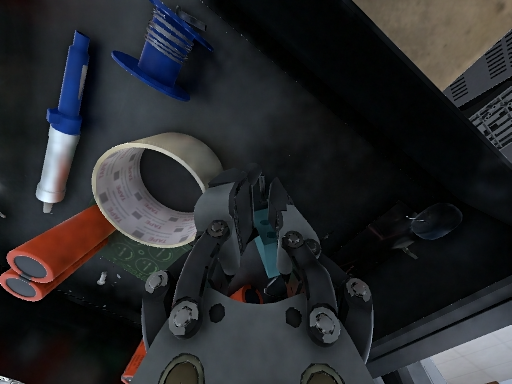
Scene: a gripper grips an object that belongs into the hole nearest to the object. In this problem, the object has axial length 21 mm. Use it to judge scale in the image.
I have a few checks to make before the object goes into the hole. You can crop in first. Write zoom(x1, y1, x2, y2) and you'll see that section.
zoom(210, 150, 310, 250)
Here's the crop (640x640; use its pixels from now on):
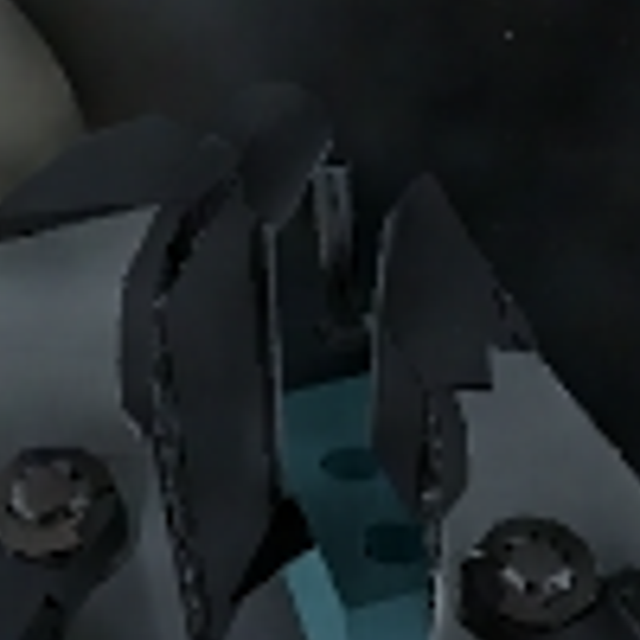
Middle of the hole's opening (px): (394, 543)
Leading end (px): (348, 338)
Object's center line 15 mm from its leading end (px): (335, 215)
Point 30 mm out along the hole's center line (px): (368, 333)
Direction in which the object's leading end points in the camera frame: [0.11, 0.93, 0.34]
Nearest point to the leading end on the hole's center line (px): (368, 338)
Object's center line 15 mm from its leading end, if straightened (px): (332, 219)
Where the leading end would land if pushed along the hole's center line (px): (375, 542)
